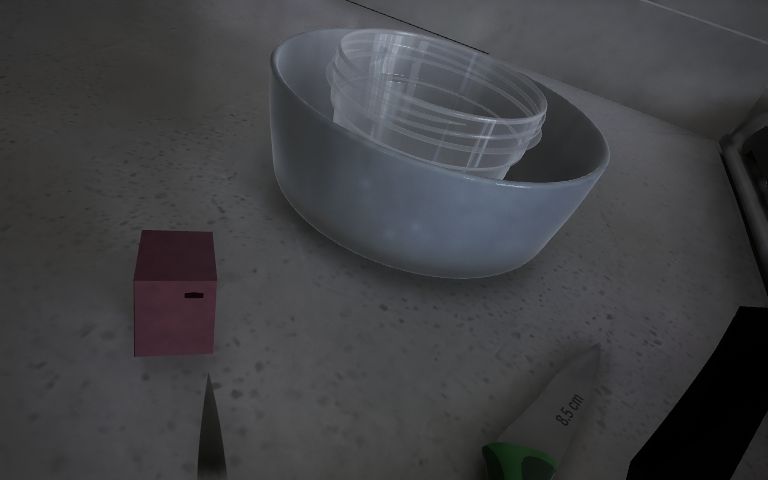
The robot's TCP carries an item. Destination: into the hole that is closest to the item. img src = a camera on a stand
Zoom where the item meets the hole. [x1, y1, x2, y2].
[130, 270, 340, 480]
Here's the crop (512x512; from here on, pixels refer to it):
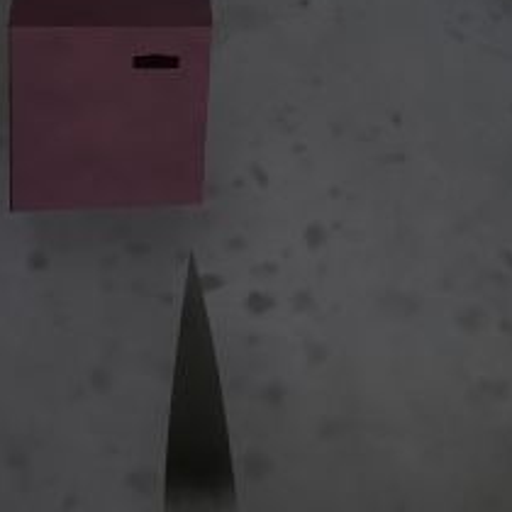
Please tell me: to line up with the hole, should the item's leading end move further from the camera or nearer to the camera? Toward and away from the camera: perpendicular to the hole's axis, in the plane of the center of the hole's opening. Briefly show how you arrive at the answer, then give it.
Leading end at [191, 253], hole at [155, 61]
Gap along the axis ≈ 33.3 mm
Pushed straight in, it lands at [182, 84]
Its miss has a component of 24.8 px further from the camera
Scale that way ≈ 7.31 px/mm
Offset = 24.8 / 7.31 = 3.4 mm
Answer: nearer
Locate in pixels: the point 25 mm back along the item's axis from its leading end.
[197, 447]
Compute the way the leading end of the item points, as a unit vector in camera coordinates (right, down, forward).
[-0.28, -0.46, 0.84]
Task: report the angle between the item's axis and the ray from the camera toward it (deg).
40°
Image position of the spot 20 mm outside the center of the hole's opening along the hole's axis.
[158, 153]
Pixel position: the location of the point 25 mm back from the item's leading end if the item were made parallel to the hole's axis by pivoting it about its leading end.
[201, 434]
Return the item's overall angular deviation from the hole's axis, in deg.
3°
